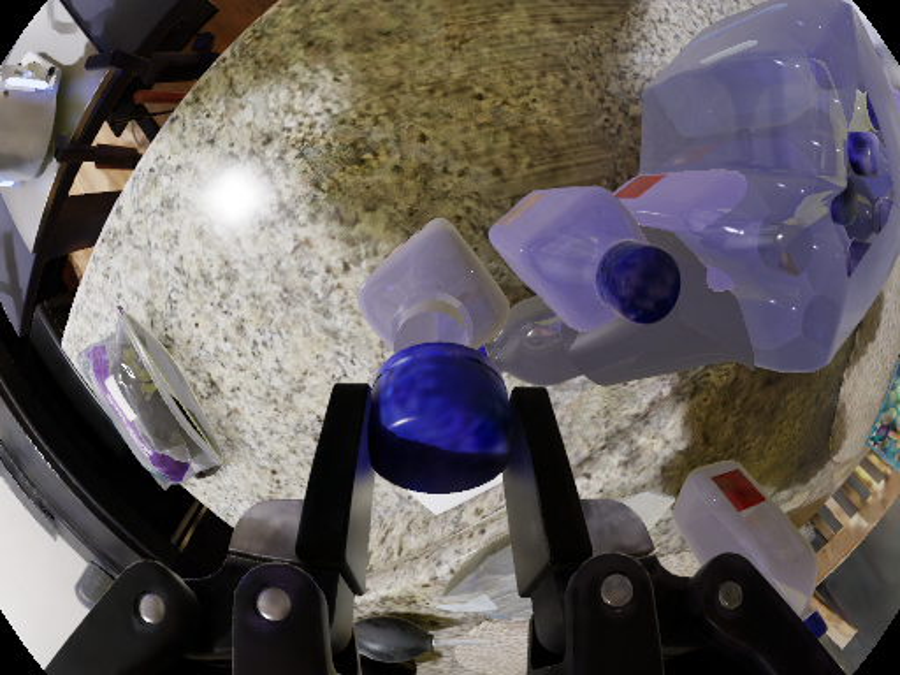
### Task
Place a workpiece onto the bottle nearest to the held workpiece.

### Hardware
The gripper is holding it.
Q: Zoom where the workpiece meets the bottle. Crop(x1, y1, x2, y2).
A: crop(260, 160, 590, 490)
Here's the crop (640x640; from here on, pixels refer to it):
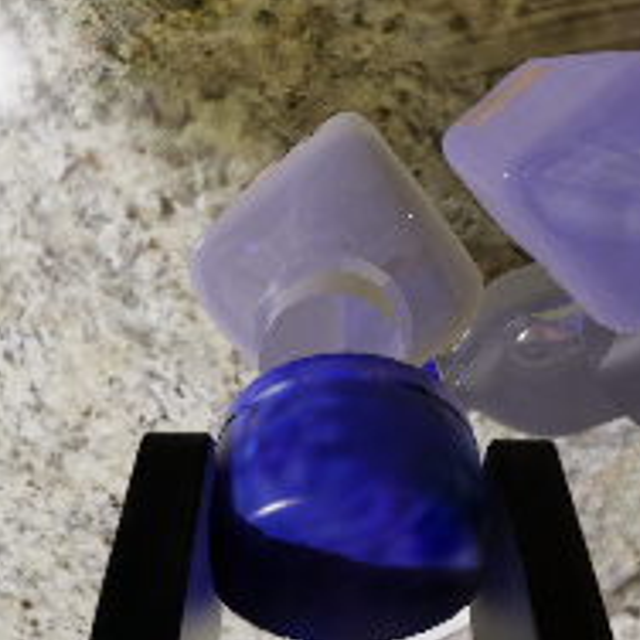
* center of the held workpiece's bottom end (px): (346, 455)
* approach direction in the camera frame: [-0.04, -0.36, 0.93]
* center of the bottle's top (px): (332, 364)
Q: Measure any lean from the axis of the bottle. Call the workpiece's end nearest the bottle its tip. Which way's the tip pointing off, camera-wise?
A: Toward the camera.
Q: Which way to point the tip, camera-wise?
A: Away from the camera.
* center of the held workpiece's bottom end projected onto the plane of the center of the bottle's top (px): (343, 332)
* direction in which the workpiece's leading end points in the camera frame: [-0.03, -0.59, 0.81]
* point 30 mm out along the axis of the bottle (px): (331, 447)
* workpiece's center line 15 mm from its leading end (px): (347, 556)
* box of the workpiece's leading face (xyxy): [217, 352, 475, 534]
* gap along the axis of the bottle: 42 mm
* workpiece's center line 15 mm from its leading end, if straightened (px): (348, 529)
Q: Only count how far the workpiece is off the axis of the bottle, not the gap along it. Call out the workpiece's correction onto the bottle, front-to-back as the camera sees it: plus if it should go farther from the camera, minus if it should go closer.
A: +6 mm
